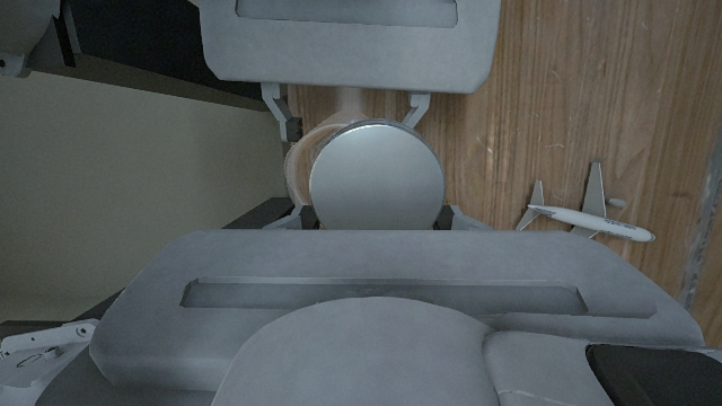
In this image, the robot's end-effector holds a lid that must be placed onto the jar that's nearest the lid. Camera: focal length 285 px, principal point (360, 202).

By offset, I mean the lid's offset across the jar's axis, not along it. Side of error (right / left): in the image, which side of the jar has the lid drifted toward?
Right

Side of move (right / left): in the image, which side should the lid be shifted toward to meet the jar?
Left

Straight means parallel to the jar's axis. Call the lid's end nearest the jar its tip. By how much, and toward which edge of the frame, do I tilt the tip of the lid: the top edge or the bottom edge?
9° toward the bottom edge
